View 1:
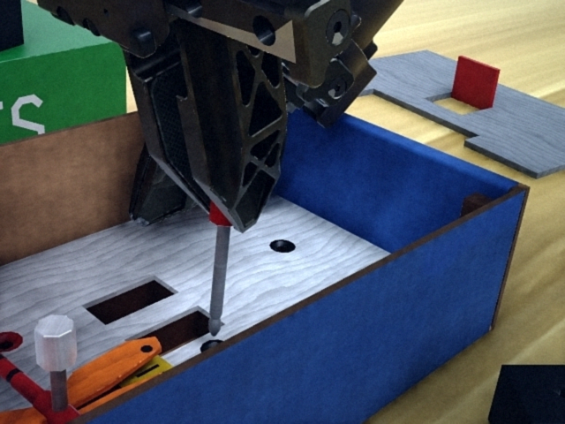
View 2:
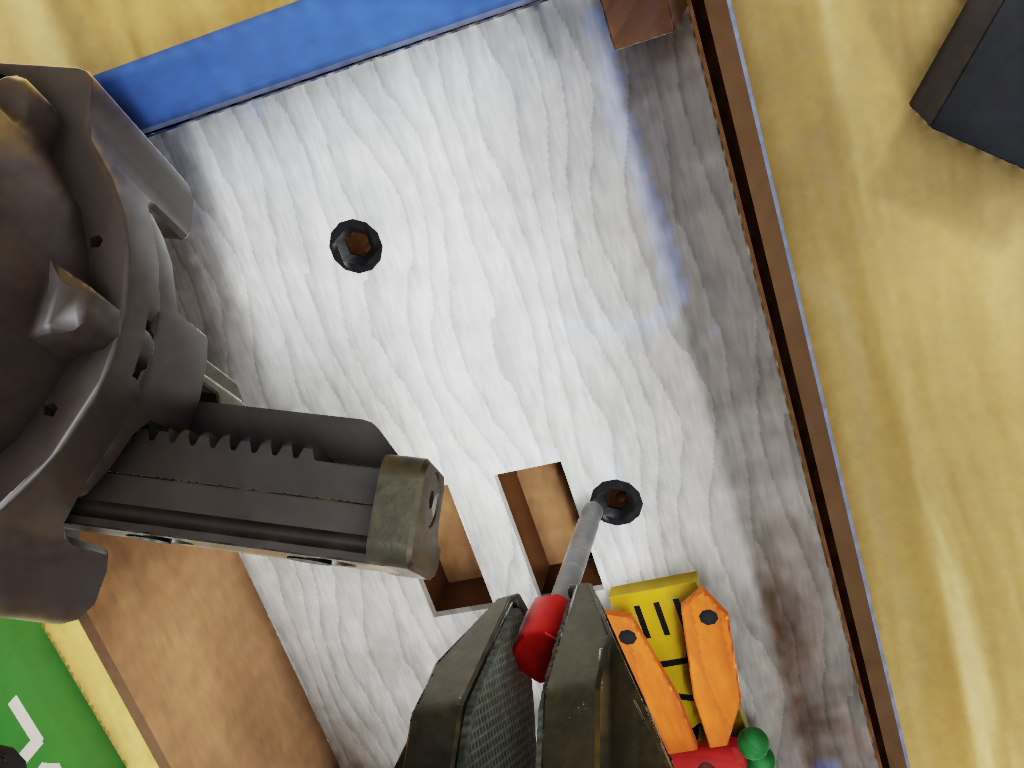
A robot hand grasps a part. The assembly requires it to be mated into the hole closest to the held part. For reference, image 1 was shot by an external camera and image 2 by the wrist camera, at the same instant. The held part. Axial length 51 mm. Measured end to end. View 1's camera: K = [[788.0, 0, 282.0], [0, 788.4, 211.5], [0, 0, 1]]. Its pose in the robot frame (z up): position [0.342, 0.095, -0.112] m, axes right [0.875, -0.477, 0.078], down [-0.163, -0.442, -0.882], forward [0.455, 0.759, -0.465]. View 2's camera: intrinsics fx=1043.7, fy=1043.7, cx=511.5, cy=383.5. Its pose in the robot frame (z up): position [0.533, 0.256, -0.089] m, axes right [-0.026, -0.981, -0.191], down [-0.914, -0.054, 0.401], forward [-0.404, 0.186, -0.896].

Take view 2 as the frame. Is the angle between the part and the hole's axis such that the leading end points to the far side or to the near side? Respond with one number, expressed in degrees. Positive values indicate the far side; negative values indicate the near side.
3
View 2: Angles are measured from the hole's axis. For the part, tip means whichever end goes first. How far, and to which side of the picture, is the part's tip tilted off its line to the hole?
3° to the right
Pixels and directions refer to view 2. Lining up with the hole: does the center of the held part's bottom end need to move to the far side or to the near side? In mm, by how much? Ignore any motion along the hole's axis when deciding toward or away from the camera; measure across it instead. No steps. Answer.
0 mm
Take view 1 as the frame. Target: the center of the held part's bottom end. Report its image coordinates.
[213, 335]
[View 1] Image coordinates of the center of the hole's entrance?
[216, 349]
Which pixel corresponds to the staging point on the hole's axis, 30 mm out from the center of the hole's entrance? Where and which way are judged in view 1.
[220, 267]
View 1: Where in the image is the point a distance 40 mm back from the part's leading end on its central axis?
[224, 220]
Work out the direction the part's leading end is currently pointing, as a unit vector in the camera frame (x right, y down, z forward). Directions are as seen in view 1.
[-0.12, 0.90, 0.41]
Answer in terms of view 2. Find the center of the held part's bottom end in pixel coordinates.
[594, 504]
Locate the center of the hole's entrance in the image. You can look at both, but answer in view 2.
[616, 502]
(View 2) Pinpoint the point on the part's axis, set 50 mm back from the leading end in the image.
[543, 654]
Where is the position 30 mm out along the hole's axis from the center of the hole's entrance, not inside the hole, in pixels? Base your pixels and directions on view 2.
[598, 591]
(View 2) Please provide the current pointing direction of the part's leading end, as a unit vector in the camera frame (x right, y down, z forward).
[0.23, -0.34, 0.91]
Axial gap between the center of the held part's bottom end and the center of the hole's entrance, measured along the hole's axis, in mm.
3 mm
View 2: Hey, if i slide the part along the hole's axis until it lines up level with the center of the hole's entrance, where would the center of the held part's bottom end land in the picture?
[596, 497]
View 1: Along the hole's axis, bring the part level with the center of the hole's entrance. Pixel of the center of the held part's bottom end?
[213, 341]
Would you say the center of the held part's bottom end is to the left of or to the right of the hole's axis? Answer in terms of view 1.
Left
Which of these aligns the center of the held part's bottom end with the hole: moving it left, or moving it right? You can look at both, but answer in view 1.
Right
